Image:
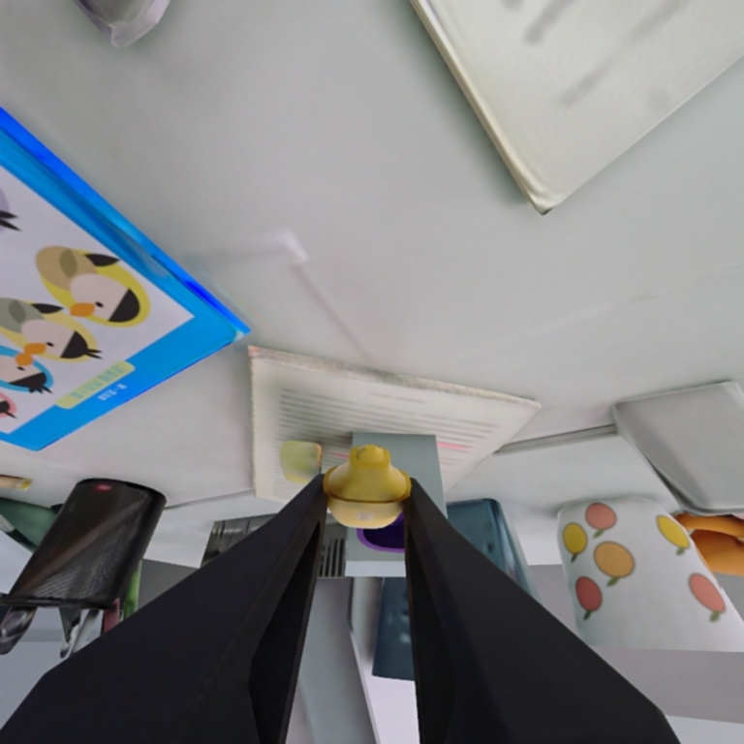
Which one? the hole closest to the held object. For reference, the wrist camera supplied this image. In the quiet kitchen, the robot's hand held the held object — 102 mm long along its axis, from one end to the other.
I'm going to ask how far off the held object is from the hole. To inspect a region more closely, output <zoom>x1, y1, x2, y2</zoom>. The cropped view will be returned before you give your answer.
<zoom>260, 320, 520, 580</zoom>
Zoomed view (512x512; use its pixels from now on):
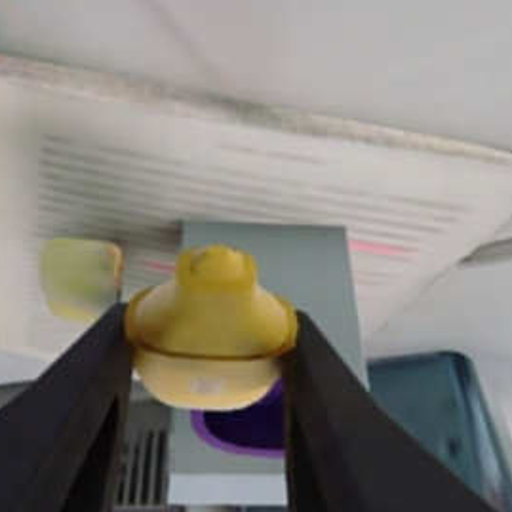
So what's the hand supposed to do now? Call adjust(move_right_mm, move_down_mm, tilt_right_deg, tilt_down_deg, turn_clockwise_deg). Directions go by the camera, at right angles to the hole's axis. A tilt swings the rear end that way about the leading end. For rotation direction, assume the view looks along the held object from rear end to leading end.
adjust(16.3, 3.5, 3, -8, 0)
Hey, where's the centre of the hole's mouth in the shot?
(268, 410)
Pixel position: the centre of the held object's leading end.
(205, 383)
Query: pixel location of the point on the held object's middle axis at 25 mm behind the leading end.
(206, 367)
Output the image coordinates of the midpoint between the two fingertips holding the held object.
(209, 334)
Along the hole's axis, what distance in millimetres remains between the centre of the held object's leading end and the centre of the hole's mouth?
9.5 mm
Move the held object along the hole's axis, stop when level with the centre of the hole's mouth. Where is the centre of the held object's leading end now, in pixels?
(202, 393)
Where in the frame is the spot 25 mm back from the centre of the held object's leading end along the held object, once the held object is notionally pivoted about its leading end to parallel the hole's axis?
(212, 350)
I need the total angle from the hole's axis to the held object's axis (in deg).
8
